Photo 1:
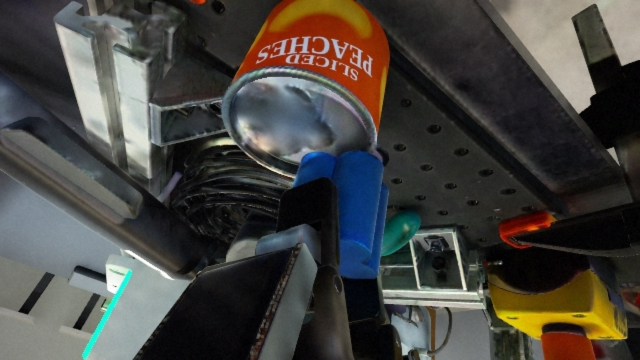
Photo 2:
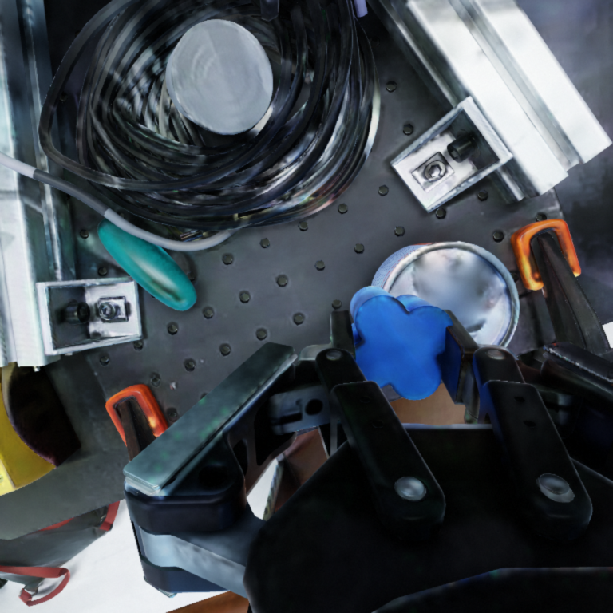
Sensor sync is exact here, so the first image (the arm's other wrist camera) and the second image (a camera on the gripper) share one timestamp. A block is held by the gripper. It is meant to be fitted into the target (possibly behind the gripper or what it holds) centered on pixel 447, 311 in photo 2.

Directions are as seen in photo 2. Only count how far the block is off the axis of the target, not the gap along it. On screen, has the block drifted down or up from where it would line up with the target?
Down

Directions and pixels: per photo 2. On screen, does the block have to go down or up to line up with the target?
Up

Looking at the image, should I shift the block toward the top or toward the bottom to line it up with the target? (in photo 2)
Shift it toward the top of the image.

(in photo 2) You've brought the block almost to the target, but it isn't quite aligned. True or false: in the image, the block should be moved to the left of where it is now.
False

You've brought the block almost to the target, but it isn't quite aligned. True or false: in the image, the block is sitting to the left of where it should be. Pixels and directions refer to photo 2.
True

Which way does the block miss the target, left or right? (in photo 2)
left
